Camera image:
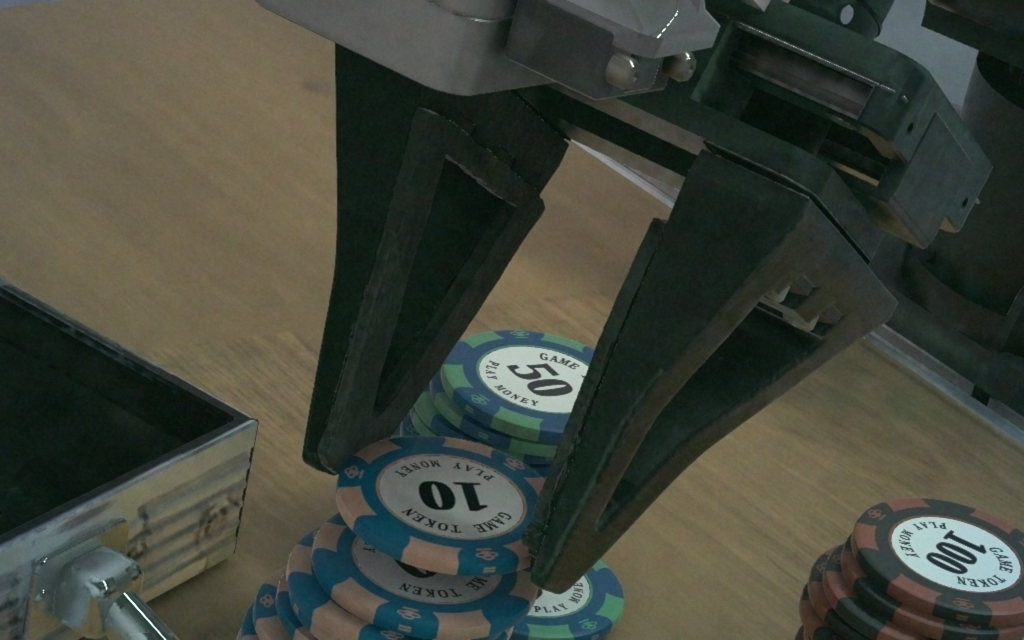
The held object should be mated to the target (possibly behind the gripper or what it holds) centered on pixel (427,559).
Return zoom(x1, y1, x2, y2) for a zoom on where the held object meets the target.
zoom(130, 200, 570, 640)
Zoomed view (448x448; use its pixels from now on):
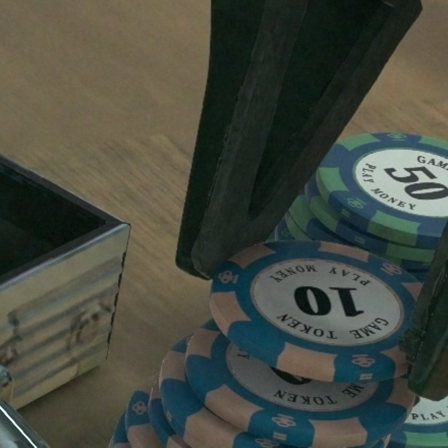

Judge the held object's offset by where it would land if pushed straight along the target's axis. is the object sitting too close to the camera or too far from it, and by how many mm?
too far from the camera, 3 mm

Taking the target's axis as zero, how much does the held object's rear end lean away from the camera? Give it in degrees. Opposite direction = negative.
-1

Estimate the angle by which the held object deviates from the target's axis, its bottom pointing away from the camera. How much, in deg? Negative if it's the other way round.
1

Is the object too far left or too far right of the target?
right

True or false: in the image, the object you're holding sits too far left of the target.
False

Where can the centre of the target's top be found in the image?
(302, 366)

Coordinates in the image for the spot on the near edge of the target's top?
(288, 429)

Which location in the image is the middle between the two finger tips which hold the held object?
(310, 323)

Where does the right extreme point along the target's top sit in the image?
(417, 391)

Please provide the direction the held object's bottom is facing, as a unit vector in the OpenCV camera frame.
[-0.18, 0.86, 0.48]

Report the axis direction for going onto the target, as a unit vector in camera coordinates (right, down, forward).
[-0.20, 0.87, 0.46]

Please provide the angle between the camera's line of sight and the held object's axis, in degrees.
57°

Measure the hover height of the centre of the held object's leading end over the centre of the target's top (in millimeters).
8 mm

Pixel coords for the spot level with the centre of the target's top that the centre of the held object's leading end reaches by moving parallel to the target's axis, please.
(315, 357)

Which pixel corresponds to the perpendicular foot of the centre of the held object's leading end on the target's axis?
(311, 325)
